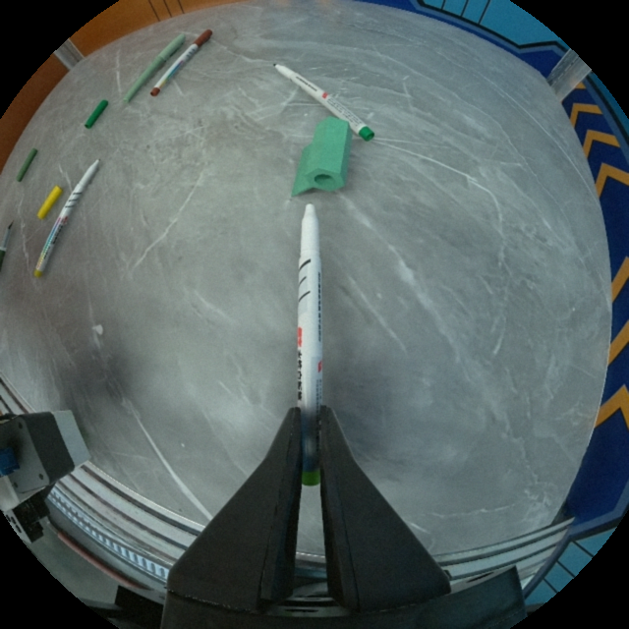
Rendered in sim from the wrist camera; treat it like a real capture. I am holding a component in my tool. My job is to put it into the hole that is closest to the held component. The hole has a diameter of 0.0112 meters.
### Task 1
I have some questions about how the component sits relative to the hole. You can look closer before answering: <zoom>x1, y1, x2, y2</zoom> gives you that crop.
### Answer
<zoom>220, 140, 360, 280</zoom>
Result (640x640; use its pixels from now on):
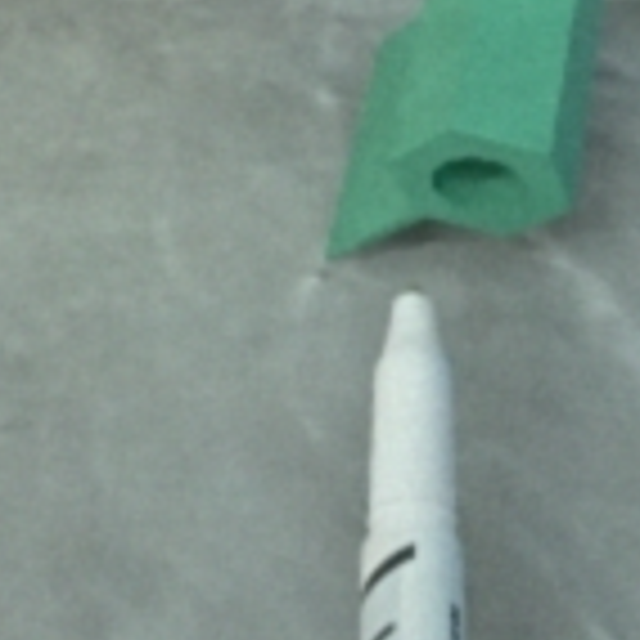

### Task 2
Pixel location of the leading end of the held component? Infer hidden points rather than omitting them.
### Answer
[413, 286]

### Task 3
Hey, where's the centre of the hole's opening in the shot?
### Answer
[479, 185]

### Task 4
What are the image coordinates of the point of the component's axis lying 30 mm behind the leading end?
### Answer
[412, 526]

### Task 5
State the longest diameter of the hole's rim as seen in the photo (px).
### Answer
97 px

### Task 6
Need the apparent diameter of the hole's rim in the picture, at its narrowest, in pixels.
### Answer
52 px

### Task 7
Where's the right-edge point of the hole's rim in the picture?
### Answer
[527, 195]

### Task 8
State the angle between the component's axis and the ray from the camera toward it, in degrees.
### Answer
53.3°

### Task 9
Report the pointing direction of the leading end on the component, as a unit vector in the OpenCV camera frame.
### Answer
[0.00, -0.98, 0.20]

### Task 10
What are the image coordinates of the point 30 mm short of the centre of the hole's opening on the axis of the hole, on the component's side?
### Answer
[437, 409]

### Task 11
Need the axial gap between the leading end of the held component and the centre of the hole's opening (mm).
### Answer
15.7 mm

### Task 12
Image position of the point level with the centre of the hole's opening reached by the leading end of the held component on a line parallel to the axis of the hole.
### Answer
[436, 176]

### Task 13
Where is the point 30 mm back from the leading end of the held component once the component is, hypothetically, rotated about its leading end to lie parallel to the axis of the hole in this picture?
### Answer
[364, 535]

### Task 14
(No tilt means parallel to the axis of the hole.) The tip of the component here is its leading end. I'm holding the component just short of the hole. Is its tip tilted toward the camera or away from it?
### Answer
Away from the camera.

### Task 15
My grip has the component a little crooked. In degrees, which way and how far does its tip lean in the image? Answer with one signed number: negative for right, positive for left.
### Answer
8.8°

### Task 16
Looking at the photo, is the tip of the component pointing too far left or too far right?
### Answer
It's pointing too far left.
